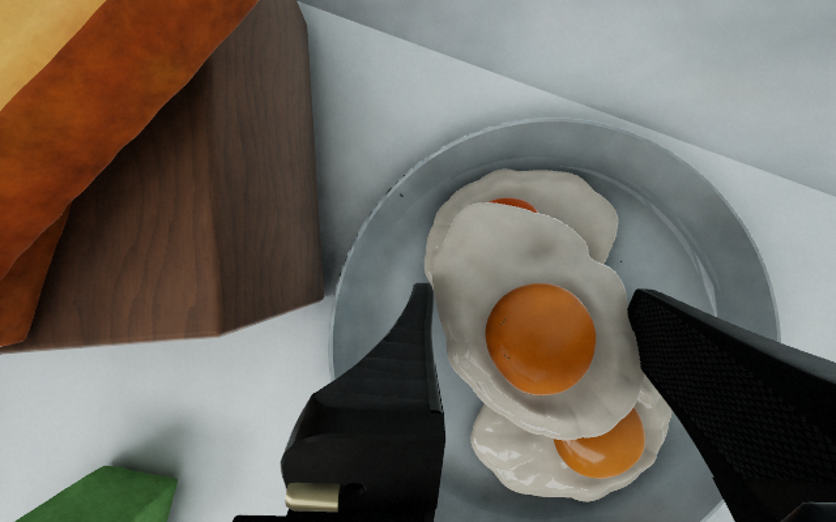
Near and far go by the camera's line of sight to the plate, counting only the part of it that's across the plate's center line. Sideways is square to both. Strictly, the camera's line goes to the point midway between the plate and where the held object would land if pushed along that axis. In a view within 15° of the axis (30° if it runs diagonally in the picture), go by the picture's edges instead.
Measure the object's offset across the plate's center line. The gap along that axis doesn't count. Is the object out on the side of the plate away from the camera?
No
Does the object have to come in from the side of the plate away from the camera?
No
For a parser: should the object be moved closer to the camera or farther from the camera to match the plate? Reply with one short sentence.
It should be moved farther from the camera.
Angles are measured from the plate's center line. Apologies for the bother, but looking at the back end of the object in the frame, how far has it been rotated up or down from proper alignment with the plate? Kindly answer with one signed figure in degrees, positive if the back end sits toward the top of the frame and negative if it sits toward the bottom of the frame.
+6°
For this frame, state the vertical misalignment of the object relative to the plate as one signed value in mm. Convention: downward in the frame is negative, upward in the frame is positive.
+5 mm
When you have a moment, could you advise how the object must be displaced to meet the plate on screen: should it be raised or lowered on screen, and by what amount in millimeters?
Lowered, 5 mm
